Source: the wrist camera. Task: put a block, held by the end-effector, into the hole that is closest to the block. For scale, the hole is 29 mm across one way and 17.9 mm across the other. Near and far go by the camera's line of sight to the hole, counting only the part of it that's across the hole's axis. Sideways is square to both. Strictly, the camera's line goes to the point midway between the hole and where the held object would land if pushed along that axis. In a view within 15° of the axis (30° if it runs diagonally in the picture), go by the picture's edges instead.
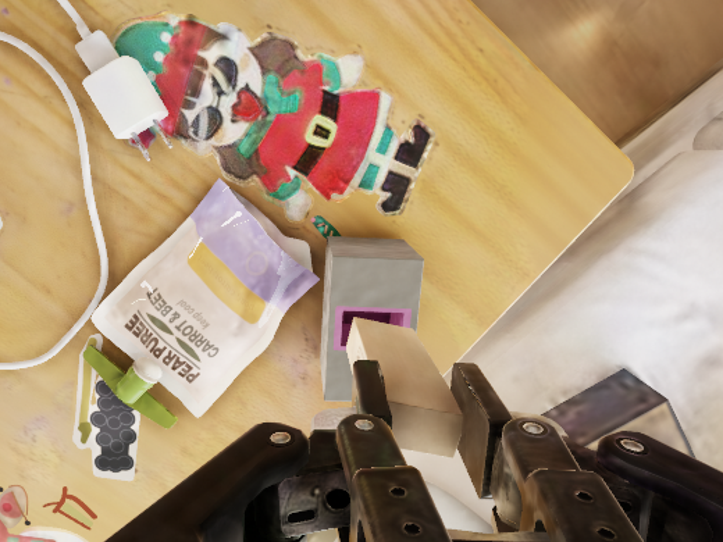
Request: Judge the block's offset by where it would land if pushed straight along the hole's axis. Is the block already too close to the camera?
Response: Yes

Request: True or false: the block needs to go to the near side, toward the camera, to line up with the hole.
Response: False

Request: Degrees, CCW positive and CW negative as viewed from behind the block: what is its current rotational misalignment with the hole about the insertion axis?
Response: -10°

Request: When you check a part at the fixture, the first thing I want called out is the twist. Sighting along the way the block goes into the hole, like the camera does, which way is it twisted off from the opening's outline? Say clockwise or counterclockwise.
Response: clockwise

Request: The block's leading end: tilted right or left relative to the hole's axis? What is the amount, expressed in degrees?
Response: 0°

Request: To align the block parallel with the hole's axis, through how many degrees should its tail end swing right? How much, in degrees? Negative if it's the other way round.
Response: 0

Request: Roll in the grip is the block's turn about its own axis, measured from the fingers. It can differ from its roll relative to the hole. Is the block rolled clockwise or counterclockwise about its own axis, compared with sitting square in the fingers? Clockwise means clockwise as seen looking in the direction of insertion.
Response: clockwise
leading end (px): (379, 338)
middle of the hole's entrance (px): (372, 329)
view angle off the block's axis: 21°
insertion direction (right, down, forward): [-0.02, -0.27, 0.96]
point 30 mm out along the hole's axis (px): (381, 352)
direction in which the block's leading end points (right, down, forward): [-0.02, -0.26, 0.96]
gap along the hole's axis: 40 mm
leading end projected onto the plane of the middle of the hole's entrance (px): (367, 309)
